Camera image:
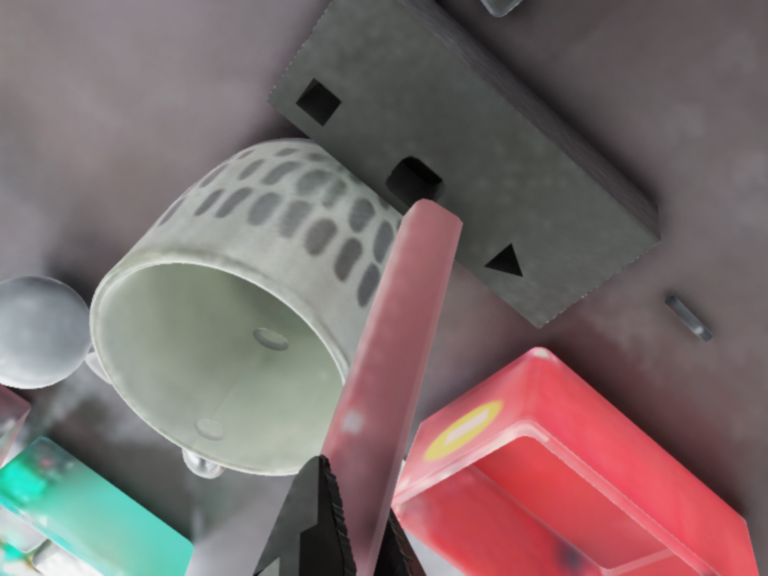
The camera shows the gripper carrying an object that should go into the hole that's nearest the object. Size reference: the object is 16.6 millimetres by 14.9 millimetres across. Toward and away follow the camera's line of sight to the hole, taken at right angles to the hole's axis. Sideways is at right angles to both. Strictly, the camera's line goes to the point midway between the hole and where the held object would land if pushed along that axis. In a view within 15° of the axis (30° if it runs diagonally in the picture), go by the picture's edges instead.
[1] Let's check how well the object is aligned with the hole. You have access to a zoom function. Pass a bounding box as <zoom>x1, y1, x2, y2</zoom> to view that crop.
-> <zoom>260, 80, 610, 430</zoom>
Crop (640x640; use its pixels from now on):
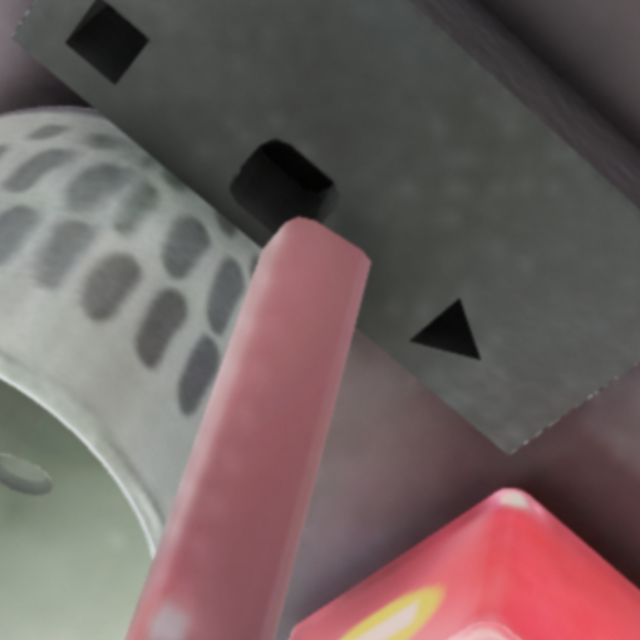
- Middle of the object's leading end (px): x=314, y=262
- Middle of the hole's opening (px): x=283, y=192
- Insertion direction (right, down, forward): [0.27, -0.56, 0.78]
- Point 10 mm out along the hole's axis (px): x=270, y=216
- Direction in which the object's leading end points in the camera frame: [0.24, -0.70, 0.67]
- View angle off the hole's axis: 30°
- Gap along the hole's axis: 30 mm
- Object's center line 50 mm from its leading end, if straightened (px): x=234, y=439
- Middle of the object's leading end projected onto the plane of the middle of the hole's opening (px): x=349, y=184
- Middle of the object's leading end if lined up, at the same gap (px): x=242, y=268

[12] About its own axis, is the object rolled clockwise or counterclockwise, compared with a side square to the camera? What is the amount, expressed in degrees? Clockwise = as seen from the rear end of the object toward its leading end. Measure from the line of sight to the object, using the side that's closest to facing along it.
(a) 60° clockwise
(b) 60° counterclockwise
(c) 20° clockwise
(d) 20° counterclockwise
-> c

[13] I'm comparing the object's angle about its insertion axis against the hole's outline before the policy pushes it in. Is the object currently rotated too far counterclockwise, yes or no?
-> Yes.

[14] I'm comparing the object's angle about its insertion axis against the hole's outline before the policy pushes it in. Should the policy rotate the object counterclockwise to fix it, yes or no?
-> No.

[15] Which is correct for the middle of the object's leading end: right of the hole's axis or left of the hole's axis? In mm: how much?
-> Right, 10 mm

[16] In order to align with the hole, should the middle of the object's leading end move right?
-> No

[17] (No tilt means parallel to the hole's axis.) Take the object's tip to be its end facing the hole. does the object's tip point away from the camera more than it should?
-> no

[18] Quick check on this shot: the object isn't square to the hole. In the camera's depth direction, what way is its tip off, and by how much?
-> Toward the camera, 9°

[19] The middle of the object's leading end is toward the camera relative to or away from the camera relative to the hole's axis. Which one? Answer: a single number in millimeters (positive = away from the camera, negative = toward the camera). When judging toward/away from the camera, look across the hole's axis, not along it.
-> -8

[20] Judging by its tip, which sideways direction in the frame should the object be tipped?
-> Right

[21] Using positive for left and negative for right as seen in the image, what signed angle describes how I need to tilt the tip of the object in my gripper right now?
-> -5°
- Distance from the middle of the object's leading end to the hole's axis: 13 mm
